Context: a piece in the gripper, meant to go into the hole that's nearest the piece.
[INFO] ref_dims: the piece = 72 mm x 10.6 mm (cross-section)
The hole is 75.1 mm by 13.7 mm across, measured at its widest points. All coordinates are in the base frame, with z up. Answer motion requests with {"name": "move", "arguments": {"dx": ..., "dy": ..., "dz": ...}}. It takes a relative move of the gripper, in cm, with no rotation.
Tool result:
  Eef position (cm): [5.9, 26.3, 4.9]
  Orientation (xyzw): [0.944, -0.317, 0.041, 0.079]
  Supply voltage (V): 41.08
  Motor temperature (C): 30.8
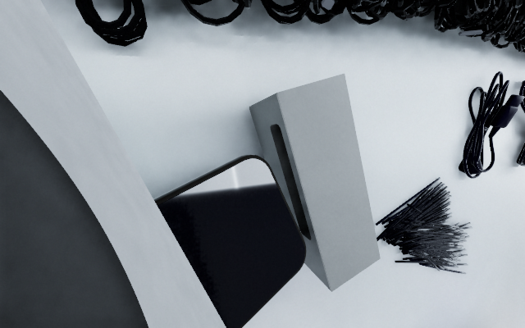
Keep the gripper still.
{"name": "move", "arguments": {"dx": 0.0, "dy": 0.0, "dz": 0.0}}
